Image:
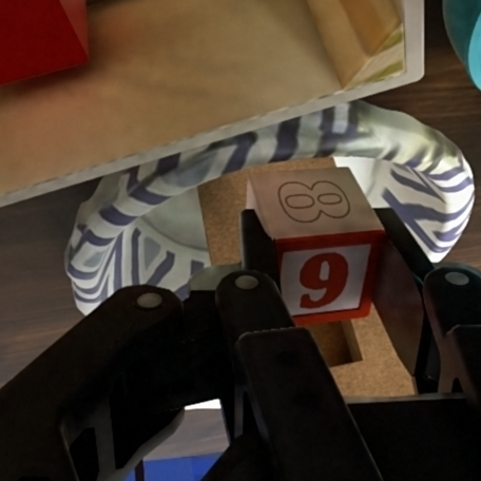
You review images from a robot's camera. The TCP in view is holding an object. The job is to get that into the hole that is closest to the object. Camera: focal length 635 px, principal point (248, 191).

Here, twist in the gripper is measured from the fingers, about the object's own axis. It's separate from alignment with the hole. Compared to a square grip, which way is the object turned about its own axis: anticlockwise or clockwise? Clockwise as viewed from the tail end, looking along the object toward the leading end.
anticlockwise

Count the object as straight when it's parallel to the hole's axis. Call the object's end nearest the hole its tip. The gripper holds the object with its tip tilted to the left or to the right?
The tip is tilted to the left.

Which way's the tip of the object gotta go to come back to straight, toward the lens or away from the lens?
Away

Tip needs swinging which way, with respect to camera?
Away from the camera.

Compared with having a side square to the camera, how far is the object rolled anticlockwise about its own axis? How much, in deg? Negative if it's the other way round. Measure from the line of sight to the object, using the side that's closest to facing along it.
20

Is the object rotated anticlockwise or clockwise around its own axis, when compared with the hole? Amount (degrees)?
0 degrees

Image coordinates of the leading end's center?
(302, 284)

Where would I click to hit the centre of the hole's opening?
(302, 323)

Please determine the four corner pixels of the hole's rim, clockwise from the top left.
(246, 289), (336, 271), (364, 360), (265, 381)

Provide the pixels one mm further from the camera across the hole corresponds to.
3.0

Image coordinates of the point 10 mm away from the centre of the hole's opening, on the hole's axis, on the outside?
(303, 309)

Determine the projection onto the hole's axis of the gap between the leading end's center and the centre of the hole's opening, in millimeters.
25.8

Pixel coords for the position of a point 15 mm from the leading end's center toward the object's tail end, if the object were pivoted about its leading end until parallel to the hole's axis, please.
(303, 257)

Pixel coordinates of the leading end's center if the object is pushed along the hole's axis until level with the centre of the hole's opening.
(301, 323)
